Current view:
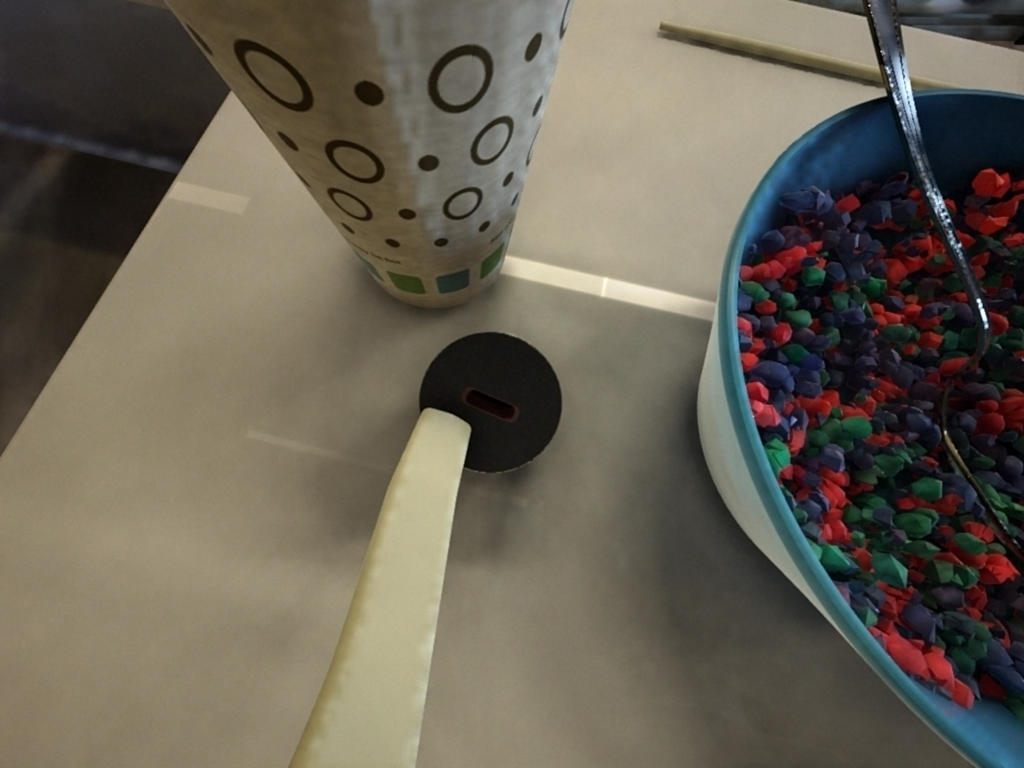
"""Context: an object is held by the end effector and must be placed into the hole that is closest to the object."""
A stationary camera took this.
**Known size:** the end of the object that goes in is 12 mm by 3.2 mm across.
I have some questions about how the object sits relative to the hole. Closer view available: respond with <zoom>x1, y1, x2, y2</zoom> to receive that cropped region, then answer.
<zoom>360, 330, 550, 520</zoom>
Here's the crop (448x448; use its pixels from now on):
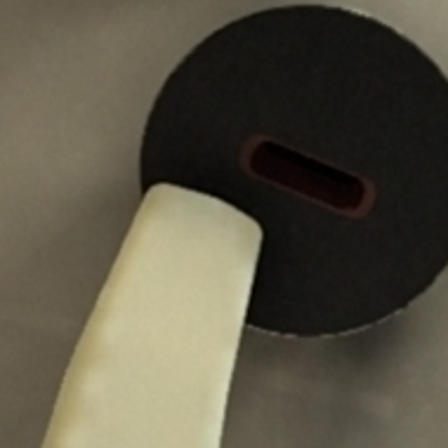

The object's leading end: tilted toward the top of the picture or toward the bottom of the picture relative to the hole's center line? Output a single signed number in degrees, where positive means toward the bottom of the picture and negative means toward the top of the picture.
-10

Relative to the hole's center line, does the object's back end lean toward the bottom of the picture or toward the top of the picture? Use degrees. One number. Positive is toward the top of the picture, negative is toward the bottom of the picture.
-10

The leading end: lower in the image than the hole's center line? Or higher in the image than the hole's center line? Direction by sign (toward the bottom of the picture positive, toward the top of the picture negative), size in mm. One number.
2.1

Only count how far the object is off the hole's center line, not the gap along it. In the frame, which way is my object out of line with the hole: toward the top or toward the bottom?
bottom

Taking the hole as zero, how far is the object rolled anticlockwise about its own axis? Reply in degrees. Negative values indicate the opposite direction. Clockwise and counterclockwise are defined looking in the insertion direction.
-2

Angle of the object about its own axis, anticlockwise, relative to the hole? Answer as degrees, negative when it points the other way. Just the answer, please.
-2
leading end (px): (207, 206)
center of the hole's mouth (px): (307, 176)
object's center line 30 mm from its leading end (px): (141, 372)
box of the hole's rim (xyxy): [250, 141, 363, 211]
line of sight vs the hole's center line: 12°
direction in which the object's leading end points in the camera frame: [0.00, -0.30, 0.95]

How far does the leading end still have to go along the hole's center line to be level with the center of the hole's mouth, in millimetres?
Can't tell exactly when looking along the axis: about 0 to 8 mm. A look from the side would settle it.
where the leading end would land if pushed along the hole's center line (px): (215, 196)
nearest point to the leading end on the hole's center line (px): (304, 186)
